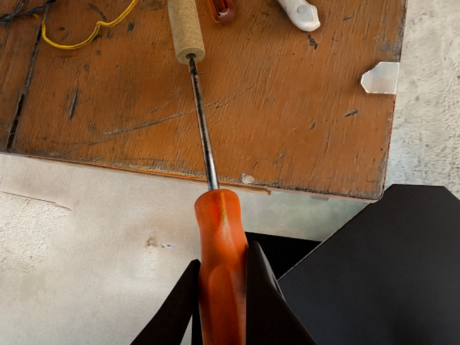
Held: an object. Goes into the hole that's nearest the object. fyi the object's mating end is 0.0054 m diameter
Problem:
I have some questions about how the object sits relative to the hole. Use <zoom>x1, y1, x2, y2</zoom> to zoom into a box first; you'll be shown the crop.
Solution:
<zoom>150, 20, 250, 120</zoom>
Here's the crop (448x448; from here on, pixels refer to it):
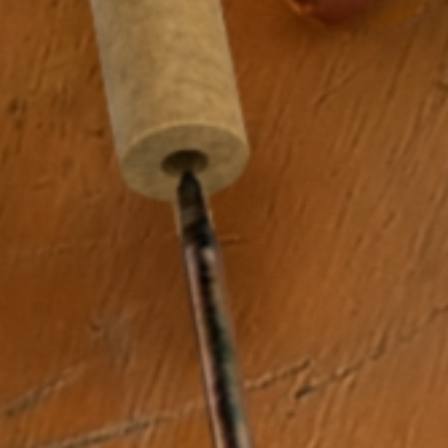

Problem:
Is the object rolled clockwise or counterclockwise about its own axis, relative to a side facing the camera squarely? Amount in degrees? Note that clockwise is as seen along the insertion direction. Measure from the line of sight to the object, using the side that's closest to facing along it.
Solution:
Hard to tell from this view: probably between 1° counterclockwise and 30° counterclockwise. A closer look or another angle would help.

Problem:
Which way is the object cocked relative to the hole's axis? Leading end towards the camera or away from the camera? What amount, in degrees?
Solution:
21° away

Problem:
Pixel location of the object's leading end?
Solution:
(187, 173)

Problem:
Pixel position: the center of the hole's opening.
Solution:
(184, 163)

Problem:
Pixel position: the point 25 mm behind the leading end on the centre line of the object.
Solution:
(207, 287)

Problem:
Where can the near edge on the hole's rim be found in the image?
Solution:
(182, 149)

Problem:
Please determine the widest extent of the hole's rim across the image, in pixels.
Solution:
48

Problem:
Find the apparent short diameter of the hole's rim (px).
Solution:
28

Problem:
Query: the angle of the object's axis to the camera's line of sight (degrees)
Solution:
36

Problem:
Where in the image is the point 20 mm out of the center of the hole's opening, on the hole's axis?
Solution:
(207, 287)

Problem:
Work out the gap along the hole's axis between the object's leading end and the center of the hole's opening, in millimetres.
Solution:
1.4

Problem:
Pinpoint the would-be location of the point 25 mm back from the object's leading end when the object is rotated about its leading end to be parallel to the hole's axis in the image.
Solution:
(215, 328)

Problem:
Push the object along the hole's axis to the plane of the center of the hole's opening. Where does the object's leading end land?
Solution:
(185, 164)

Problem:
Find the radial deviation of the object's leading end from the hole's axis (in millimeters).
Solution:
0.3
